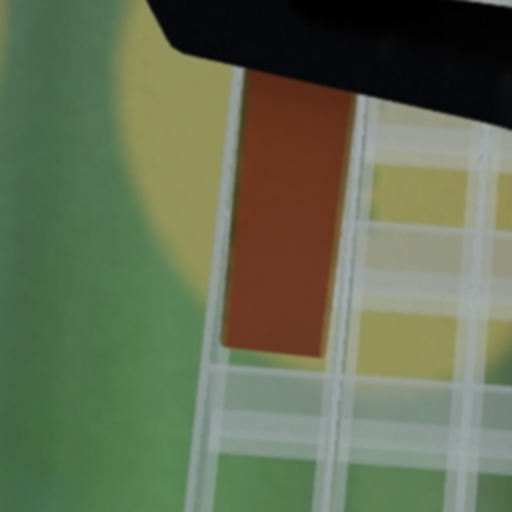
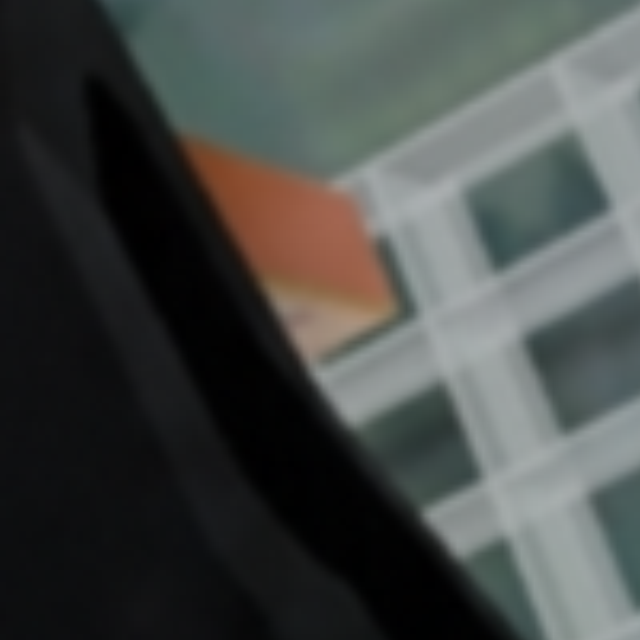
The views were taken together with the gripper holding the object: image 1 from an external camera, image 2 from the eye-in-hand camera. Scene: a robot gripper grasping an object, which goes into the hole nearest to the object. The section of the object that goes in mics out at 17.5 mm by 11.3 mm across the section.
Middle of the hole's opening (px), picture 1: [279, 293]
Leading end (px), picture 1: [279, 290]
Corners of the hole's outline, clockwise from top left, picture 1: [224, 217], [345, 225], [334, 369], [211, 362]
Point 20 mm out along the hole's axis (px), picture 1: [281, 188]
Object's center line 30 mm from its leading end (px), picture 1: [298, 112]
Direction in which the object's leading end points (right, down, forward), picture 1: [-0.07, 0.62, 0.79]
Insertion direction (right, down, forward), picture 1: [-0.01, 0.56, 0.83]
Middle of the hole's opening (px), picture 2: [304, 293]
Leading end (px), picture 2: [291, 296]
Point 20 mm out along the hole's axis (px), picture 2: [190, 269]
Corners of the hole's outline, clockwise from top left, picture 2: [195, 273], [361, 175], [418, 315], [245, 414]
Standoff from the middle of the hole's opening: 1 mm
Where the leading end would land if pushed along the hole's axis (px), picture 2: [299, 297]
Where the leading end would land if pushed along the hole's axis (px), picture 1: [279, 297]
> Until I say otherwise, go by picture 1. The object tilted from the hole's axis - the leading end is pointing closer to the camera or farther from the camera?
Closer
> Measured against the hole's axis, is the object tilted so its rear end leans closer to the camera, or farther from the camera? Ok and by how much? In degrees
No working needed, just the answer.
Farther, 4 degrees
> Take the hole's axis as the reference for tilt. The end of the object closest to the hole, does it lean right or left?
It leans left.
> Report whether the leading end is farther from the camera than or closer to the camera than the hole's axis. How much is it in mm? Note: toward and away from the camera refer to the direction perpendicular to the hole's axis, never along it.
Closer, 1 mm
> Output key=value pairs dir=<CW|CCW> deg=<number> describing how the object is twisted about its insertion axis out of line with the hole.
dir=CW deg=2
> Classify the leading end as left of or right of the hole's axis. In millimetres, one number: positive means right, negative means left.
0
